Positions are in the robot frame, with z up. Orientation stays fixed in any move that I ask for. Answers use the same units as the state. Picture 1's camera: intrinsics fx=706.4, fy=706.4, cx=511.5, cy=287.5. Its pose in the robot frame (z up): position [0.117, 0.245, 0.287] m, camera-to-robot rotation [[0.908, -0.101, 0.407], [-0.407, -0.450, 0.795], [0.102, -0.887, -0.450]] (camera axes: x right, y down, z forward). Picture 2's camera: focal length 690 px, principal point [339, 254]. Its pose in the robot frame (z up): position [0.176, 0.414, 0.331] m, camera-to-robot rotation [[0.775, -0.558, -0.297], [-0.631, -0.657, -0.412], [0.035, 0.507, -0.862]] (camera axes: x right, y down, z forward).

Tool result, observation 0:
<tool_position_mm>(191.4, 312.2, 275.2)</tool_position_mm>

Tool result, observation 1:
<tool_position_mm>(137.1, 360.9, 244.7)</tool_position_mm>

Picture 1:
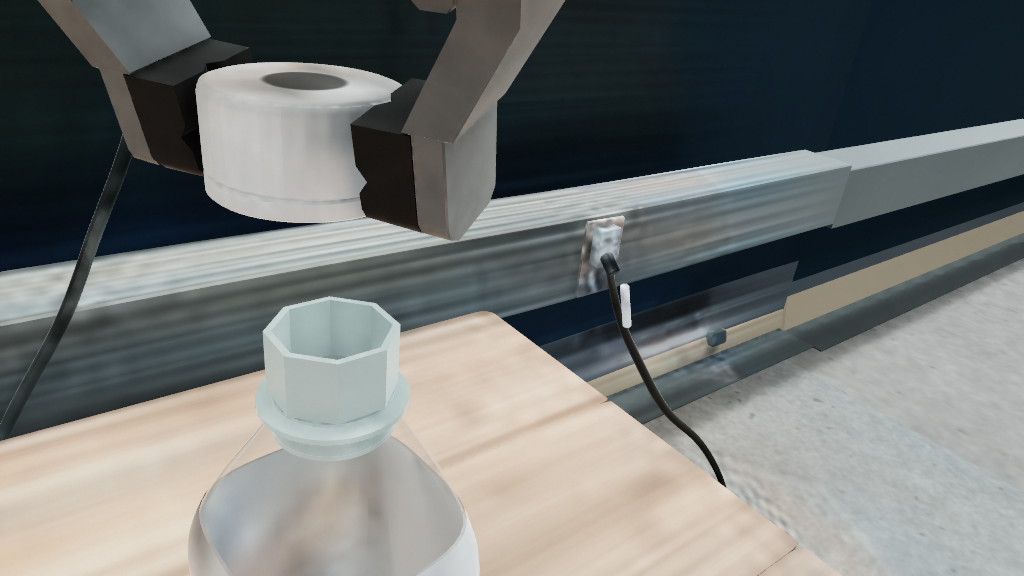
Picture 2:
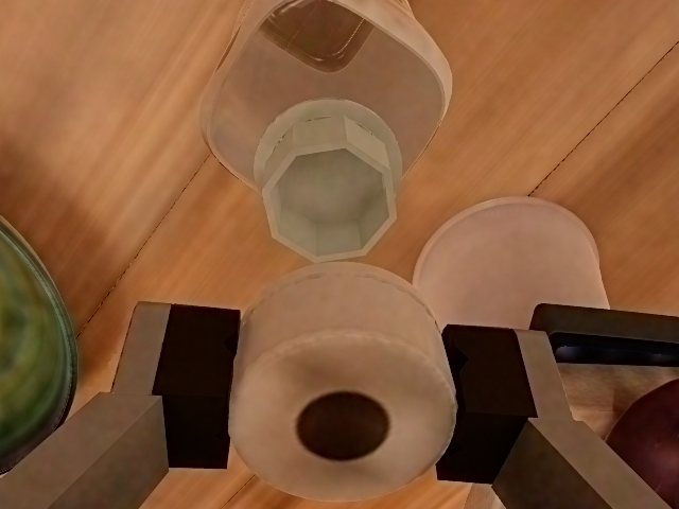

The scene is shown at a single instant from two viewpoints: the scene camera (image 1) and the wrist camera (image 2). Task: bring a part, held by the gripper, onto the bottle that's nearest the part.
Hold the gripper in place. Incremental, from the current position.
(0.0, 0.0, 0.0)
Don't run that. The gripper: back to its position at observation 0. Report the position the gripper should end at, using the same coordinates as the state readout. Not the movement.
(191.4, 312.2, 275.2)
